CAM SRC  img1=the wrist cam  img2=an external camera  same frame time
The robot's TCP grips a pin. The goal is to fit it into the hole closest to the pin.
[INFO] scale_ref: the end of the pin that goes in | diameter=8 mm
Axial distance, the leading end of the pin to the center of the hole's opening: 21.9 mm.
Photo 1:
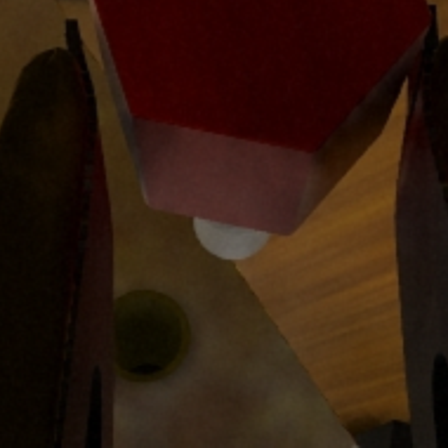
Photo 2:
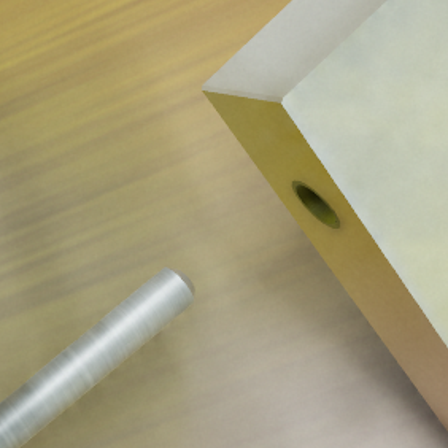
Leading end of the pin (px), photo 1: [233, 222]
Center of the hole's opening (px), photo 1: [143, 335]
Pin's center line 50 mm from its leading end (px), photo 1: [244, 102]
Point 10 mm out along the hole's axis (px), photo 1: [141, 311]
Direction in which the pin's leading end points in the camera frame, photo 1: [-0.03, 0.32, 0.95]
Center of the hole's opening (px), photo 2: [315, 204]
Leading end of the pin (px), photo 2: [185, 280]
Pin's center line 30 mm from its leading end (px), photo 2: [51, 390]
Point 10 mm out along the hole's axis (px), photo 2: [269, 247]
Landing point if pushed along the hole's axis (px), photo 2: [279, 192]
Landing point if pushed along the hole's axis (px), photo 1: [227, 284]
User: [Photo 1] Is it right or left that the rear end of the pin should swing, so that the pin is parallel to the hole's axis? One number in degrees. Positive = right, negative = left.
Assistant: 1
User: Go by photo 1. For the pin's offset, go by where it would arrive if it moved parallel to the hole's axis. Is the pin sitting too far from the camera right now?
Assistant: Yes
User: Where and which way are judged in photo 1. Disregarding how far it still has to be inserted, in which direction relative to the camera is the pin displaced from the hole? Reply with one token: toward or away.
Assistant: away
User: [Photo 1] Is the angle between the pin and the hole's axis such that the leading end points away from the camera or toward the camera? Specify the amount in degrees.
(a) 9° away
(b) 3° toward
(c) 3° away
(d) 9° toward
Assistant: a
